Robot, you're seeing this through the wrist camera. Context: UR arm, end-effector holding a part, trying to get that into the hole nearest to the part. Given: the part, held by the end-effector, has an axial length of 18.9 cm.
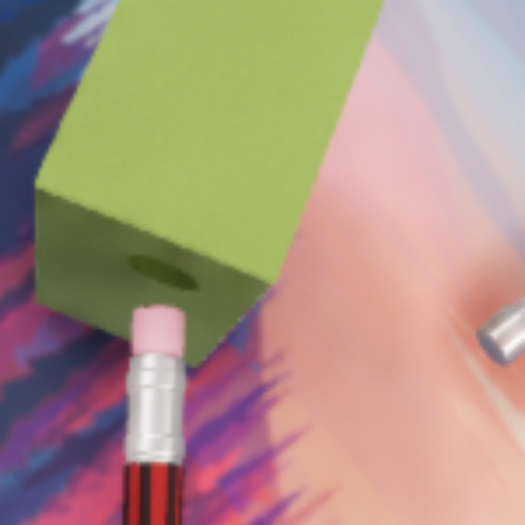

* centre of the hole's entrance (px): (162, 272)
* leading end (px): (158, 310)
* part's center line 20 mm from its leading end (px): (154, 451)
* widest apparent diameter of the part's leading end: 51 px
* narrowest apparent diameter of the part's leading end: 12 px
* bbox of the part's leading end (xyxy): [133, 304, 184, 315]
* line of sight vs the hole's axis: 75°
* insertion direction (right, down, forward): [0.37, -0.93, 0.07]
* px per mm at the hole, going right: 6.8
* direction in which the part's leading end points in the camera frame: [0.03, -1.00, 0.07]
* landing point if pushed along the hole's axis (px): (176, 266)
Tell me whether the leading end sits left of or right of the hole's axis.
right
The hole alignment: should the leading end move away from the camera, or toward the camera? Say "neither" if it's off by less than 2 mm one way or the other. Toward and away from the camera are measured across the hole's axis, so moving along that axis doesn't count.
away
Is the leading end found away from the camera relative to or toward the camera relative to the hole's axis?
toward
